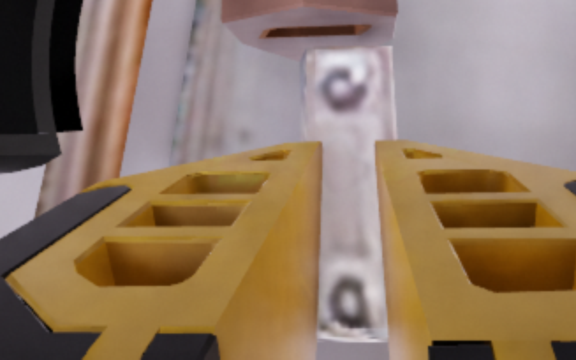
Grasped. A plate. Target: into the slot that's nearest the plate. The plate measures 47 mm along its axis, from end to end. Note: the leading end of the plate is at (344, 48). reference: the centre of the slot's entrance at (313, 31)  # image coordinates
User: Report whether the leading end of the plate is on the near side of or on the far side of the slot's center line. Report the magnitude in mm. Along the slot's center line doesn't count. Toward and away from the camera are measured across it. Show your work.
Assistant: Leading end at (344, 48), slot at (313, 31)
Gap along the axis ≈ 3.1 mm
Pushed straight in, it lands at (344, 31)
Its miss has a component of 0.4 px to the far side
Scale that way ≈ 1.28 px/mm
Offset = 0.4 / 1.28 = 0.3 mm
So: Far side, 0.3 mm
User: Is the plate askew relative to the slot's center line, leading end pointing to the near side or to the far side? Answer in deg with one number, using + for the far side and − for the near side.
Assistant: 6
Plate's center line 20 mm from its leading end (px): (348, 162)
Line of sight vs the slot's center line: 77°
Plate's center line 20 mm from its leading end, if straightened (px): (348, 163)
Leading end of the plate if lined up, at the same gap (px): (313, 48)
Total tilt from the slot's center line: 6°
